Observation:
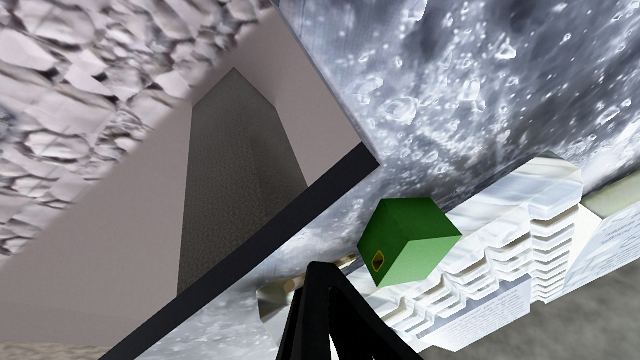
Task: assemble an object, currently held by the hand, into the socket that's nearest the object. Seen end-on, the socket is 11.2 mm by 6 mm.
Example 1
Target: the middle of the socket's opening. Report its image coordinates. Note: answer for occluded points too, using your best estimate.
[377, 261]
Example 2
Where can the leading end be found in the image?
[350, 258]
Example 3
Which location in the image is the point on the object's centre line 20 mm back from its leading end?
[325, 269]
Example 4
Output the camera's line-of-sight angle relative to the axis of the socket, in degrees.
57
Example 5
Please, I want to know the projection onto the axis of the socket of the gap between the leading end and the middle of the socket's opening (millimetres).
13.6
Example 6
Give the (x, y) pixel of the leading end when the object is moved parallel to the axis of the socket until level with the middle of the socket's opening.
[371, 256]
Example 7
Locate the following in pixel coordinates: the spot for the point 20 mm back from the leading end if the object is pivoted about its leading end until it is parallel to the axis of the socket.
[317, 262]
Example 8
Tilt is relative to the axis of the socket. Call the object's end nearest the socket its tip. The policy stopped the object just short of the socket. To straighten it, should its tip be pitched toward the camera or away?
Its tip should be pitched toward the camera.
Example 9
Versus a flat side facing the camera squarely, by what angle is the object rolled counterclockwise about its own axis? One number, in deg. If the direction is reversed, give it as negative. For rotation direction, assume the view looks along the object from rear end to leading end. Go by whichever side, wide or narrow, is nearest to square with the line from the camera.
12
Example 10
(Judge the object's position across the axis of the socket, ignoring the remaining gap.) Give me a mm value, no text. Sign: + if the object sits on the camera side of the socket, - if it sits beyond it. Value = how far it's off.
-5.9
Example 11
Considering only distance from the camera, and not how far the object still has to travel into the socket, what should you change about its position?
Move it closer to the camera
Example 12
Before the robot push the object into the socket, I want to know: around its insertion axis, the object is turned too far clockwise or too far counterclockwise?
Too far clockwise
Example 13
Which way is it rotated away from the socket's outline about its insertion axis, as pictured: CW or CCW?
CW
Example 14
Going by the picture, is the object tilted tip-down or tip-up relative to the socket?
tip-up
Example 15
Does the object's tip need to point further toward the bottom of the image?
Yes
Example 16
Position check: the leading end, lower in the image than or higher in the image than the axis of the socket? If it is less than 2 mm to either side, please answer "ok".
Higher
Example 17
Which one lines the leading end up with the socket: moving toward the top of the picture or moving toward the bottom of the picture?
Down
